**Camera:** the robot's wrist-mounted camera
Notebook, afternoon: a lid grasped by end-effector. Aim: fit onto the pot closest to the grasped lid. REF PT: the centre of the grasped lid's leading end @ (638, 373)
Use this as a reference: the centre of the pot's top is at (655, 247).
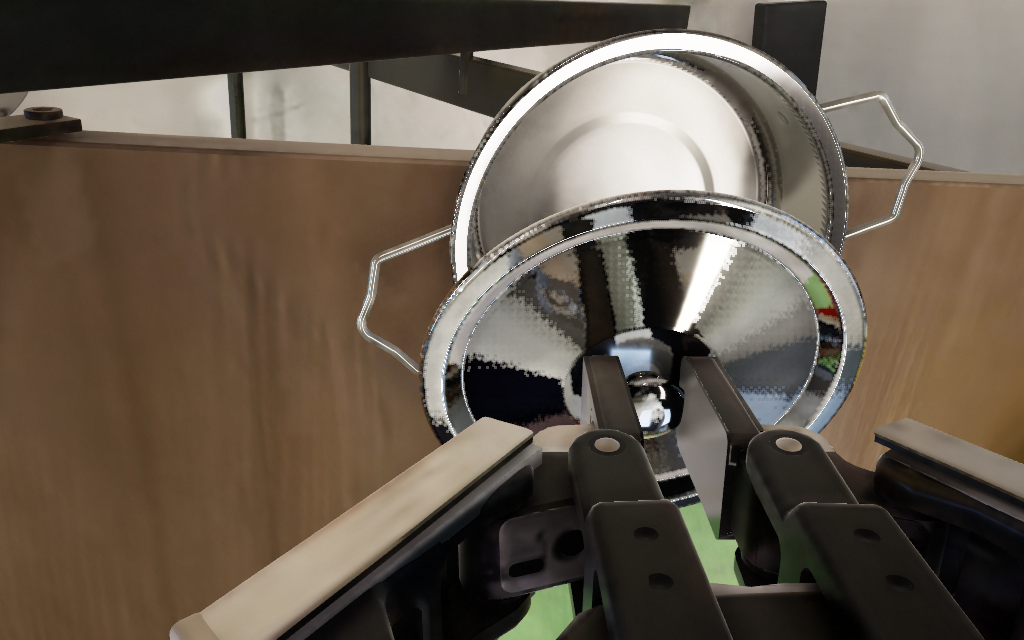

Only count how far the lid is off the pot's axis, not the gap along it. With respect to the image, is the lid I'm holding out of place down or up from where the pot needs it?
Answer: down
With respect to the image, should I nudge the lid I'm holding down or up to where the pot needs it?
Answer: up
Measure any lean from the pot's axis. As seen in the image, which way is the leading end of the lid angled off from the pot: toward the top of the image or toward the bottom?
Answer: top
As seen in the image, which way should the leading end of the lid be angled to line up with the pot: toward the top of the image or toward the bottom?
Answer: bottom
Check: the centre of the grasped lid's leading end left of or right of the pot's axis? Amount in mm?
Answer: 9.4 mm left
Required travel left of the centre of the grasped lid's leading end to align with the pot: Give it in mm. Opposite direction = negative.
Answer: -9.4
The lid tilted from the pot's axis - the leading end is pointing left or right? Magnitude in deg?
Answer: 5 degrees right
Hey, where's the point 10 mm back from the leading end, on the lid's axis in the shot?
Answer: (646, 406)
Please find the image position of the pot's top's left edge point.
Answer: (448, 257)
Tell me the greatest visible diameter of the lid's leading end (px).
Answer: 382
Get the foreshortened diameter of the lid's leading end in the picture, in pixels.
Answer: 265
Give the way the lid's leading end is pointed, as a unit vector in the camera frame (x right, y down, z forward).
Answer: [-0.05, -0.65, 0.76]
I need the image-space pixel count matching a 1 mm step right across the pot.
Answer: 4.0
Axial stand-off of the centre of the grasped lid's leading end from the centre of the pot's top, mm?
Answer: 22.8 mm
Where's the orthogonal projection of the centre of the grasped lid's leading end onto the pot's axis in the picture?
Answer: (687, 281)
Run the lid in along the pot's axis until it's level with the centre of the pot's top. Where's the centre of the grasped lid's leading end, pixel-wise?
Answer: (612, 331)
